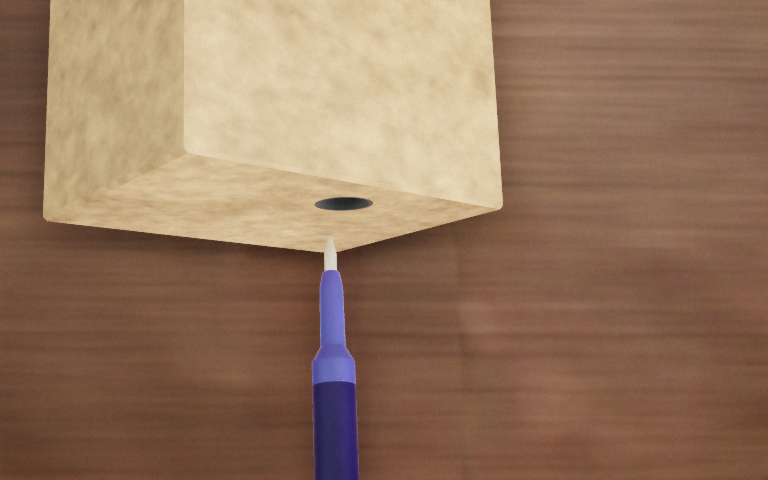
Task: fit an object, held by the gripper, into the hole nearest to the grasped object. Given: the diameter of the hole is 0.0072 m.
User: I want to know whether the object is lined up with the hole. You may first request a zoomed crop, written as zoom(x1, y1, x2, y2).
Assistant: zoom(160, 140, 440, 420)
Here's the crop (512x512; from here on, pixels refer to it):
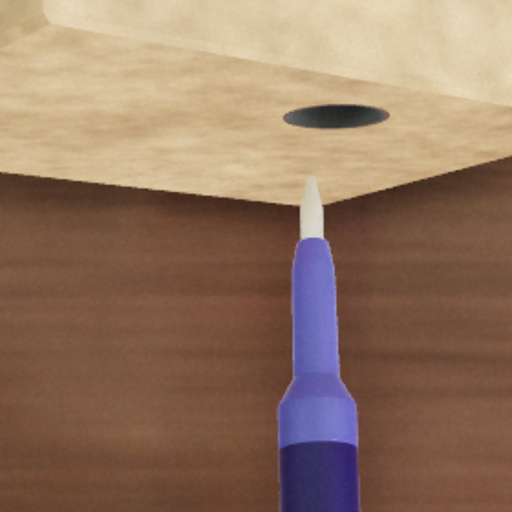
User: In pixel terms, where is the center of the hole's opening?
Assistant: (336, 117)
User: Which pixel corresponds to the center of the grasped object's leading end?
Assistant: (310, 177)
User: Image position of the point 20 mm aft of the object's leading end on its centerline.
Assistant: (318, 450)
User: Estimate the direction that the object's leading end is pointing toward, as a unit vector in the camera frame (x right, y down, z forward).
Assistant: [-0.05, -0.93, 0.38]
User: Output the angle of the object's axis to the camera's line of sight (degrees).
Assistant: 68°
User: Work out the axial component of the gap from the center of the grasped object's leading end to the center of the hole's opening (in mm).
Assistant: 5 mm
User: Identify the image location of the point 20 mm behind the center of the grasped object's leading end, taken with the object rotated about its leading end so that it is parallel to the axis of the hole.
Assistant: (318, 457)
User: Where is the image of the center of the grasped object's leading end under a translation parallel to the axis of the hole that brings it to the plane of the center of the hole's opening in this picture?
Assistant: (308, 109)
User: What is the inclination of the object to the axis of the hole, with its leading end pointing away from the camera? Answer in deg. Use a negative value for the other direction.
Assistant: +11
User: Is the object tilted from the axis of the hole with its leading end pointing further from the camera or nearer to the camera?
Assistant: Further
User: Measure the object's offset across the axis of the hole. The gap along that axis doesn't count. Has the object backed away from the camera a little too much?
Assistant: No
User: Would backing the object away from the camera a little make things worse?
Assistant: No
